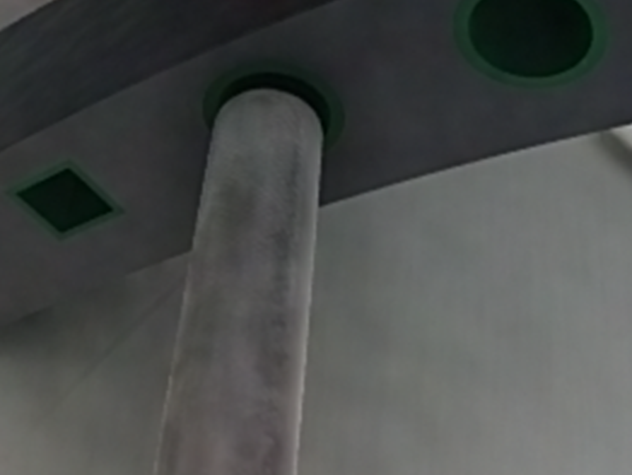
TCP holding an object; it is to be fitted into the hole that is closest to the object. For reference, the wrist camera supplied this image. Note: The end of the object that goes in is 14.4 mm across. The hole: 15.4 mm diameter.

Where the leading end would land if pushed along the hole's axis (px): (270, 115)
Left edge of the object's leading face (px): (218, 115)
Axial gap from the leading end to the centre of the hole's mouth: 0.15 cm
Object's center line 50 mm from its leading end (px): (236, 380)
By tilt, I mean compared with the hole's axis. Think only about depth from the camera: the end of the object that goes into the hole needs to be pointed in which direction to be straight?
Toward the camera
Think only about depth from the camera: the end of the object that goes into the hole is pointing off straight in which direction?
Away from the camera
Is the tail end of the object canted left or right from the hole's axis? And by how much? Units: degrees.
Right, 1°
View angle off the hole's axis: 40°
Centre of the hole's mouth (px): (273, 114)
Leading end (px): (269, 122)
